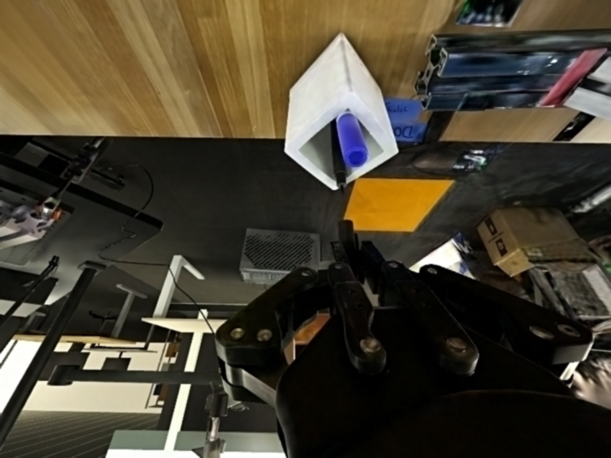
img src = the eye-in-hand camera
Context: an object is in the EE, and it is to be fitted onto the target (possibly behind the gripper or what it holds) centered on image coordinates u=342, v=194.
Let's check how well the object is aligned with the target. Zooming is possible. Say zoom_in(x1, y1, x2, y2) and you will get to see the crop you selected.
zoom_in(300, 180, 400, 280)
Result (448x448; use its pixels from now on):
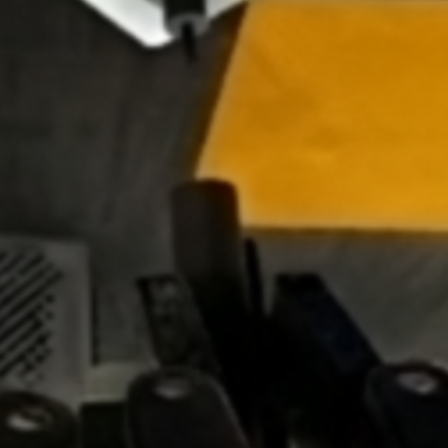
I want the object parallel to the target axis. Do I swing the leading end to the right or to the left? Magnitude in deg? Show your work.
Leading end at (202, 192)
30 mm back along its center line: (217, 354)
If it were straight, that would be at (215, 344)
The difference has a component of 1.0 px to the right
At about 6.09 px/mm, that's 1.0 / 6.09 = 0.2 mm
Its rear end leans asin(0.2 / 30) = 0° that way
Answer: 0°
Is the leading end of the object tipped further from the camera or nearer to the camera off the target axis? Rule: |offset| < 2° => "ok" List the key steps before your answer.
If it were straight, the object would be seen about 57° from end-on
It's seen about 66° from end-on
Its rear end leans 66 - 57 = 9° further from the camera, so its leading end points nearer to the camera
Answer: nearer
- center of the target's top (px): (191, 63)
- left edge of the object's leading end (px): (167, 195)
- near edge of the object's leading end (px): (200, 178)
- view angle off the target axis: 50°
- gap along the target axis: 30.1 mm
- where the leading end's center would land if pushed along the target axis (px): (190, 64)
